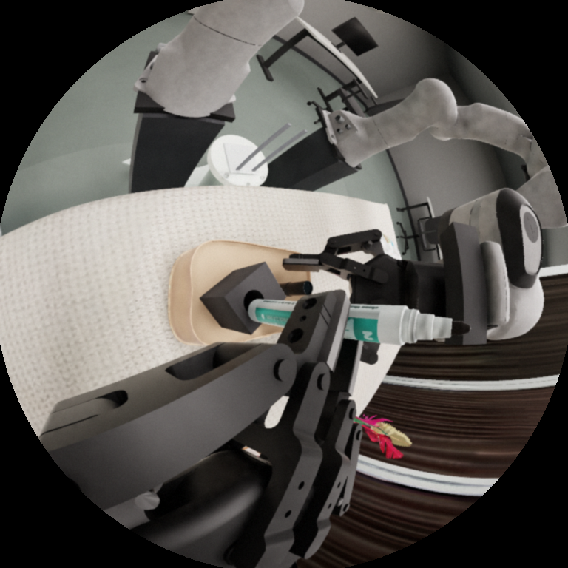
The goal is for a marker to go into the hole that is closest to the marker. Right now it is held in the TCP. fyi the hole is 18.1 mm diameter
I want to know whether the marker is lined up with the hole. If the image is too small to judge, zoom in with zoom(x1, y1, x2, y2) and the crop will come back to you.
zoom(210, 260, 310, 360)
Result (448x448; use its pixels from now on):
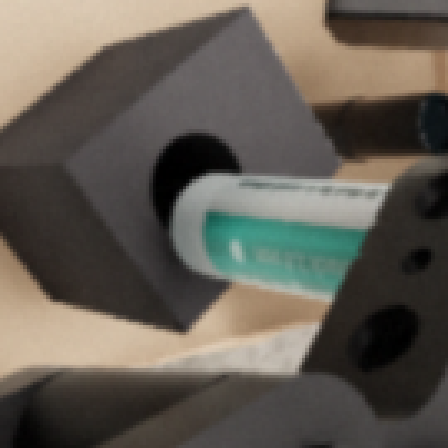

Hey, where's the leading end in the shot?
(213, 224)

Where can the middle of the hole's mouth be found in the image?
(199, 188)

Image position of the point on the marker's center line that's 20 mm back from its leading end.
(289, 234)

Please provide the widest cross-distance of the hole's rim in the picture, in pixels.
112

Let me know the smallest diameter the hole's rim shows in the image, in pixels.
93

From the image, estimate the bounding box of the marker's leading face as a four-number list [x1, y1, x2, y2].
[169, 173, 254, 275]

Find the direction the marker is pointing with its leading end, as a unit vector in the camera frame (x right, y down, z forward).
[-0.66, 0.03, 0.75]

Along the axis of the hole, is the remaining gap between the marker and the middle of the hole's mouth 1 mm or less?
Yes

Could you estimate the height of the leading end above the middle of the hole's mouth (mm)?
0.8

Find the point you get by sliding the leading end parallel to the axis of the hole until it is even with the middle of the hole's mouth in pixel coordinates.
(210, 224)

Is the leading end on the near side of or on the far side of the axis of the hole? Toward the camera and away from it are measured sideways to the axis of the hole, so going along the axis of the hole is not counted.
Far side

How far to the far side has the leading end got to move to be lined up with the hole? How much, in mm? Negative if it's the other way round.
-2.4

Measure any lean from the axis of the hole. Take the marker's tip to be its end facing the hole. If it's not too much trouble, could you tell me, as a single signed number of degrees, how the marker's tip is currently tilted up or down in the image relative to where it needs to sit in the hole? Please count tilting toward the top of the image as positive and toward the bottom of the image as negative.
+2.9°

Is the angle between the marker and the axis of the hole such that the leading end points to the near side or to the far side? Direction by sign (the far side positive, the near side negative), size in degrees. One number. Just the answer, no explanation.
0.6

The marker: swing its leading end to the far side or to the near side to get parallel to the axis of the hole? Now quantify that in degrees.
0.6° to the near side

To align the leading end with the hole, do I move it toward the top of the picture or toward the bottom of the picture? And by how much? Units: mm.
5.8 mm up

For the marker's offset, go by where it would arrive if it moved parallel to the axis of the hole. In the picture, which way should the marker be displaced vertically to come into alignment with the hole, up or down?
Up

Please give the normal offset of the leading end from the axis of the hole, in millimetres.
6.3
